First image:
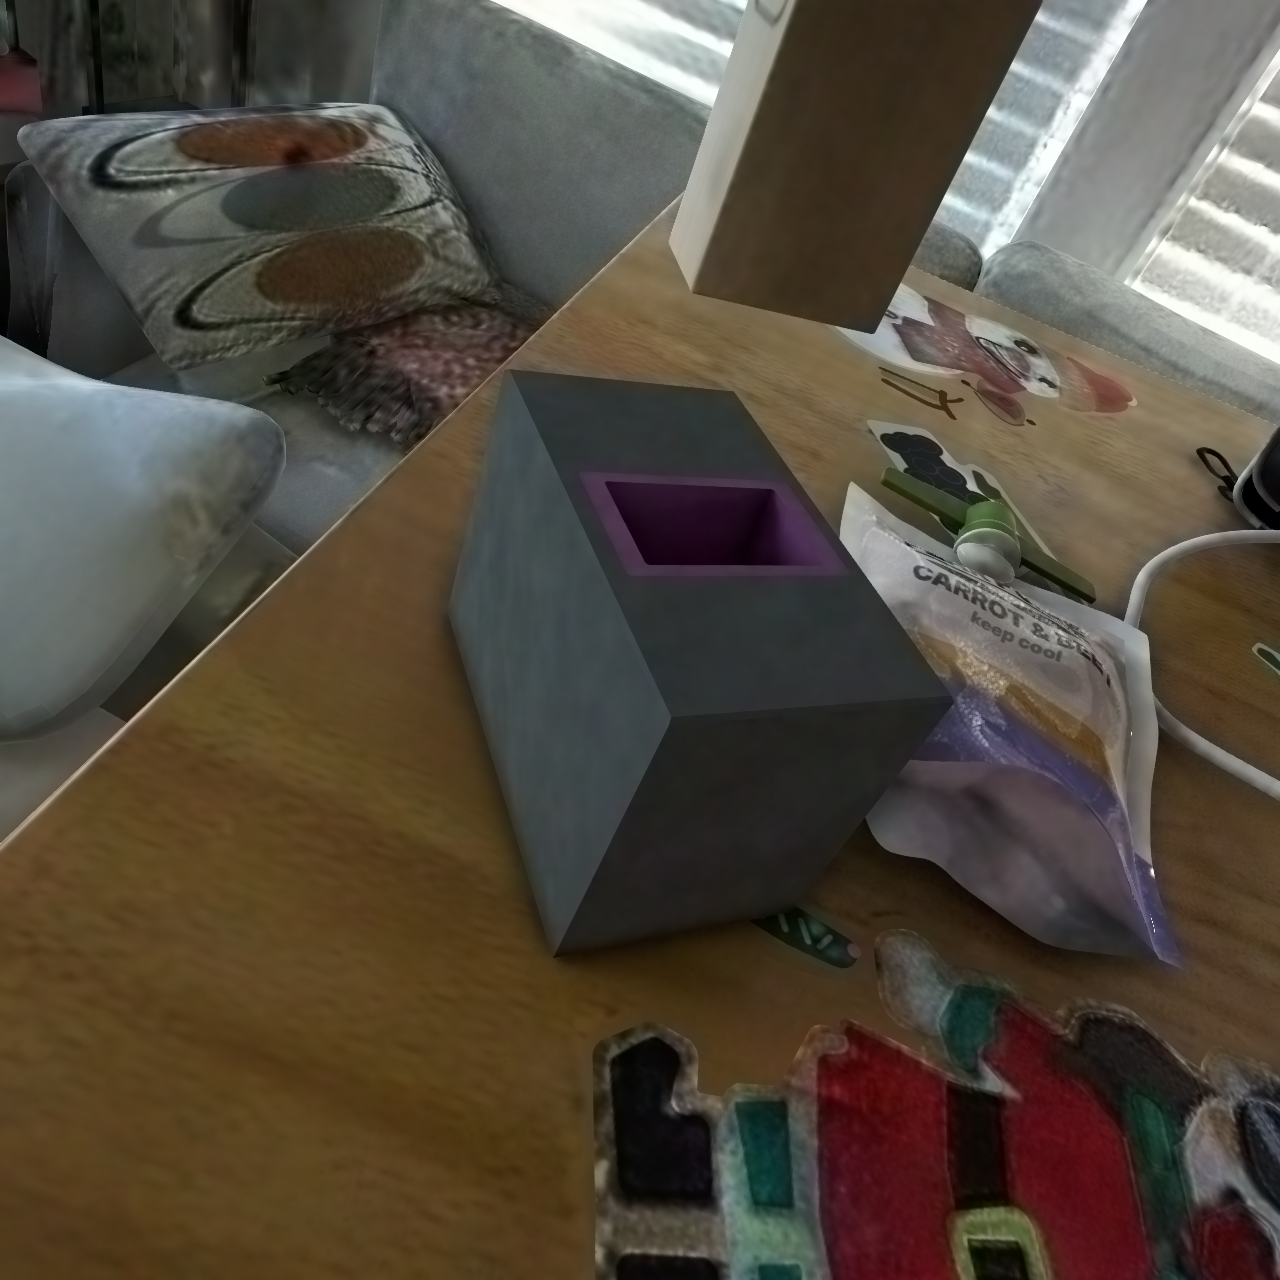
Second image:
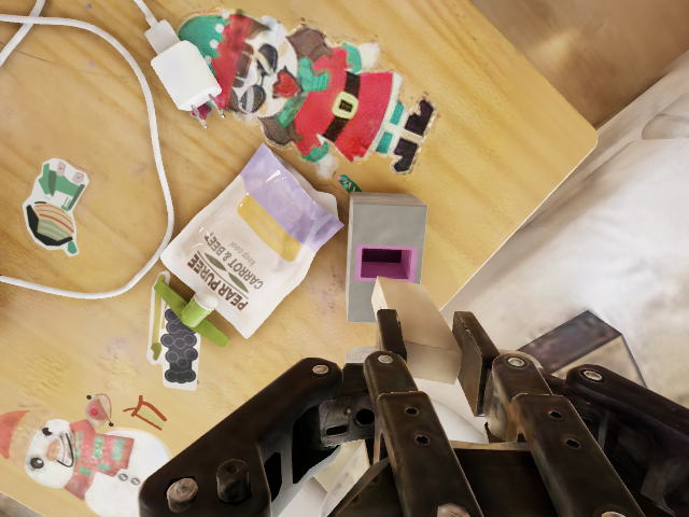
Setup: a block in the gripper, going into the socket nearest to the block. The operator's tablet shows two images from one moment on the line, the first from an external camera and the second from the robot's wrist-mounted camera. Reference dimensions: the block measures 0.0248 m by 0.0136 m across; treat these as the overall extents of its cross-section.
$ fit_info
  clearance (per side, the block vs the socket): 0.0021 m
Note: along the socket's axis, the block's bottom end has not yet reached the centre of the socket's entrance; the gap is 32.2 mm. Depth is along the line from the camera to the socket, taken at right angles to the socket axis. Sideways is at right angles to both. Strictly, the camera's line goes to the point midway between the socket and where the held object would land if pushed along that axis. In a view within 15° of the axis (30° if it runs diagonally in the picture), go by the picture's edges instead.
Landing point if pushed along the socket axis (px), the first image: (684, 497)
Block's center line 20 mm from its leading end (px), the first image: (841, 120)
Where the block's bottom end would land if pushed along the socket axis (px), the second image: (389, 273)
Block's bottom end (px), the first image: (770, 289)
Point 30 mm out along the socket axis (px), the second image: (392, 280)
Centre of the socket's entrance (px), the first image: (715, 523)
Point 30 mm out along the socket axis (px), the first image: (801, 333)
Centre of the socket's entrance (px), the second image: (386, 263)

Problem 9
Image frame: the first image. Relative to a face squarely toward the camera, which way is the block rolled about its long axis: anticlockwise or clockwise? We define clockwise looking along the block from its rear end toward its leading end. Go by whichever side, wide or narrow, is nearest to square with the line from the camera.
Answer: Anticlockwise
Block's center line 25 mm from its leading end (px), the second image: (404, 310)
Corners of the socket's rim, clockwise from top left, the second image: (362, 248), (412, 250), (409, 279), (360, 277)

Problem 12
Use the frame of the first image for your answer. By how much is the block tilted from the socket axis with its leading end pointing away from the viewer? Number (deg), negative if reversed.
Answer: 0
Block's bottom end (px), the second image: (397, 292)

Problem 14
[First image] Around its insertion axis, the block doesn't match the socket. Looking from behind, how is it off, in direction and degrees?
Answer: Clockwise by 10°

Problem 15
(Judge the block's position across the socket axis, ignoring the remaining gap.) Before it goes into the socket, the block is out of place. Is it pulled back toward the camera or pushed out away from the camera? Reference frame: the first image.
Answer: Pushed out

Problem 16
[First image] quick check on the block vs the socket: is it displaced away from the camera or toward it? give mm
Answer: away from the camera, 3.3 mm

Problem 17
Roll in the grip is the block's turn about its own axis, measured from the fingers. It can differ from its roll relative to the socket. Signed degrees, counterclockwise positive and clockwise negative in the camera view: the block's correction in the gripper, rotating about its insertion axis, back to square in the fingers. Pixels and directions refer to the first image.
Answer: 11°

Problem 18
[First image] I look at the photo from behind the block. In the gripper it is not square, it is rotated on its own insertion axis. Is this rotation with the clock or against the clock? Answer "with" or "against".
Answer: with
